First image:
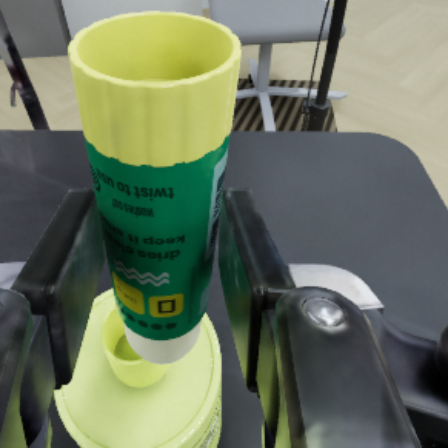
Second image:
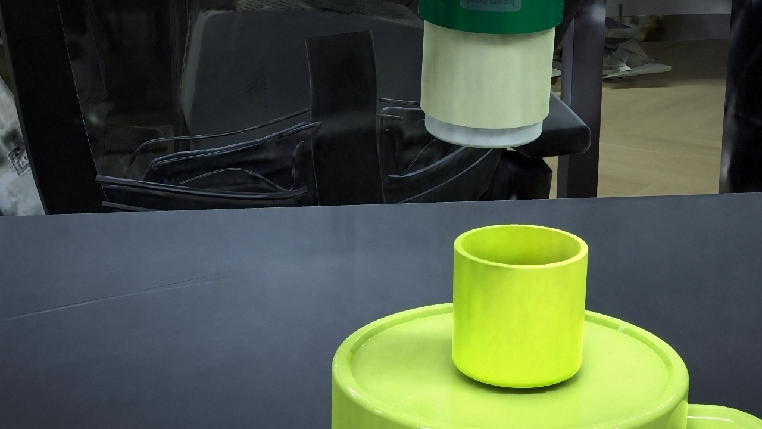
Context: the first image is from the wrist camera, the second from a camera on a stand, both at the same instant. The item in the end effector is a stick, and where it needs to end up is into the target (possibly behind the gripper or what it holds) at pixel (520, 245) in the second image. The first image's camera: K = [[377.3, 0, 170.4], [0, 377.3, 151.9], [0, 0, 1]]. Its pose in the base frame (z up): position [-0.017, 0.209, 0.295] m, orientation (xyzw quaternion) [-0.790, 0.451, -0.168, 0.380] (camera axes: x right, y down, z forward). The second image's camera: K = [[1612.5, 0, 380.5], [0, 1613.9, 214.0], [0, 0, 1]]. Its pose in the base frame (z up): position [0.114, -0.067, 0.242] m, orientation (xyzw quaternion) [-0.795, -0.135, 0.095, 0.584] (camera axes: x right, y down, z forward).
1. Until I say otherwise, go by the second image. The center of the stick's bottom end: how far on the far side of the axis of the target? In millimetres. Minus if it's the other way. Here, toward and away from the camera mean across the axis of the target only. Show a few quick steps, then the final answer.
The second image: leading end at (483, 130), target at (520, 245)
The first image: leading end at (162, 328), target at (133, 328)
Let g be the gap along the axis, d the offset away from the second image's camera, and s the offset to the right in the second image
s ≈ -9.0 mm
In the second image it looks 24.1 mm out along the axis: 0.95 g + 0.32 d = 24.1
In the first image it looks 9.8 mm across the axis (right is positive): -0.77 d + 0.64 s = 9.8
Solving: g = 32.2 mm, d = -20.2 mm
So: -20.2
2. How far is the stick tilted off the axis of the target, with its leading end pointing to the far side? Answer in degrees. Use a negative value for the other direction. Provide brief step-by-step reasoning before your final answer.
If it were straight, the stick would be seen about 76° from end-on
It's seen about 71° from end-on
Its tail end leans 76 - 71 = 5° to the near side, so its leading end points to the far side
So: 5
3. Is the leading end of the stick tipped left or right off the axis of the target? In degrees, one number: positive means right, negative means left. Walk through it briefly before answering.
Leading end at (483, 130)
20 mm back along its center line: (488, 38)
If it were straight, that would be at (485, 36)
The difference has a component of 3.3 px right
At about 4.83 px/mm, that's 3.3 / 4.83 = 0.7 mm
Its tail end leans asin(0.7 / 20) = 2° that way, so its leading end points left
So: -2
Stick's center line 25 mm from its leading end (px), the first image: (161, 292)
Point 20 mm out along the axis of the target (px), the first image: (126, 306)
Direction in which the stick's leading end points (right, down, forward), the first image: [0.00, 0.76, 0.65]
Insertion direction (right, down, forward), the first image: [0.08, 0.75, 0.66]
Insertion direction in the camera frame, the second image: [-0.01, 0.95, 0.30]
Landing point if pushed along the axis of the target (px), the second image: (479, 273)
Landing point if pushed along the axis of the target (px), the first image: (169, 362)
